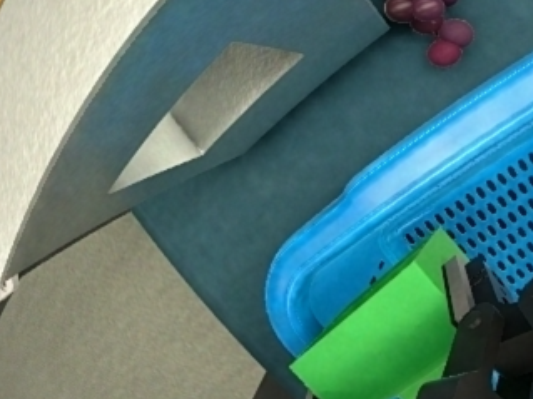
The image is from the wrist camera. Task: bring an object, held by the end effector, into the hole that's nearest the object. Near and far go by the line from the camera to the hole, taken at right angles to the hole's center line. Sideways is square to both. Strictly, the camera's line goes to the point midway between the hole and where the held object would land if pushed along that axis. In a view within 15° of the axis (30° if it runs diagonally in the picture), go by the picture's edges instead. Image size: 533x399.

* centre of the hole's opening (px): [212, 113]
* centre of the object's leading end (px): [371, 289]
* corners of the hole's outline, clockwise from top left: [232, 41], [306, 54], [202, 155], [105, 196]
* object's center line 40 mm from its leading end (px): [437, 362]
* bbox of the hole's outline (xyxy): [105, 41, 306, 196]
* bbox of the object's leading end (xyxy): [287, 225, 440, 367]
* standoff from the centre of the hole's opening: 88.7 mm
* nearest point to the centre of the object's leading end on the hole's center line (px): [371, 302]
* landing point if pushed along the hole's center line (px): [223, 114]
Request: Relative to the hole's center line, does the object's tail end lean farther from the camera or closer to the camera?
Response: closer
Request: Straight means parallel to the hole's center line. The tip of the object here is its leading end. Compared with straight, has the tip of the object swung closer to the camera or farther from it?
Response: farther
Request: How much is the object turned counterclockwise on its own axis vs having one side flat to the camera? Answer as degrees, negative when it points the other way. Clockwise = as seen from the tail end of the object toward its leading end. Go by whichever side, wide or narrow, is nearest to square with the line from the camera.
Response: 24
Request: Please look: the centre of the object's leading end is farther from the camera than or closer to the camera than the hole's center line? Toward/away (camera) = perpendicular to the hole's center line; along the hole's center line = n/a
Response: farther
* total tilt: 14°
